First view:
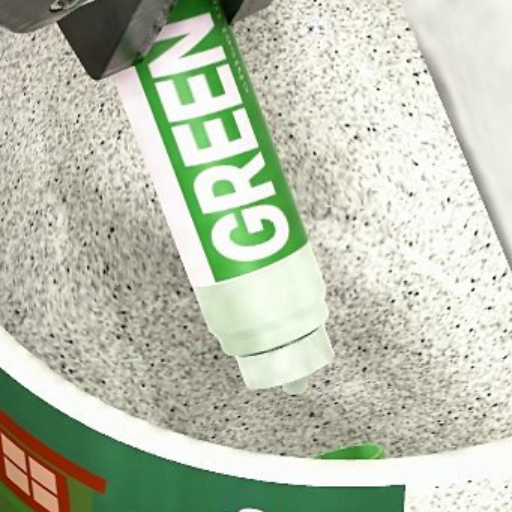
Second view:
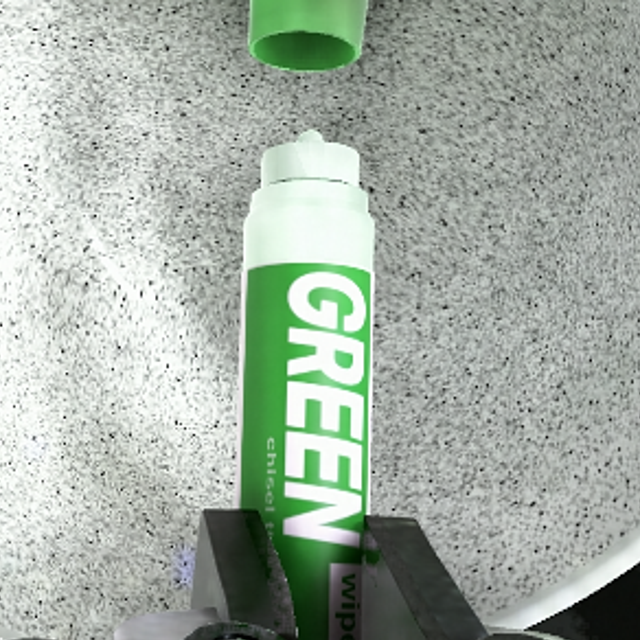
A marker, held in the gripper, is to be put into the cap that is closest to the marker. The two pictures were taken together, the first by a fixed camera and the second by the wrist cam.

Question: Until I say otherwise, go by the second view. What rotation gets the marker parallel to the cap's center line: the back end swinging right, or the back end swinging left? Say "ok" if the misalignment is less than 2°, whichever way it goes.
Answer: left
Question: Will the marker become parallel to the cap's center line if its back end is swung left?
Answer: yes
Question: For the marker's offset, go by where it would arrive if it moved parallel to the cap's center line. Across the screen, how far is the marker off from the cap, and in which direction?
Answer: 1.9 mm to the right
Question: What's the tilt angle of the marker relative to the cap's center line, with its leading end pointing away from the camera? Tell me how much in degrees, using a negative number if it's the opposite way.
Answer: 0
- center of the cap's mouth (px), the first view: (332, 463)
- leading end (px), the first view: (299, 393)
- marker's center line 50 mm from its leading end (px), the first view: (178, 69)
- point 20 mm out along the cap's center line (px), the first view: (291, 334)
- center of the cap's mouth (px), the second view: (303, 51)
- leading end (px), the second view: (310, 130)
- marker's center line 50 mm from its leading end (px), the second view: (301, 486)
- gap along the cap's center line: 11.6 mm
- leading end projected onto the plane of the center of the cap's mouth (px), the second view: (317, 51)
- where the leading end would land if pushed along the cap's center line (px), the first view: (322, 468)
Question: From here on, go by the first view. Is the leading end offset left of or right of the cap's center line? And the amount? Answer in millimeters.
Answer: left, 1.5 mm
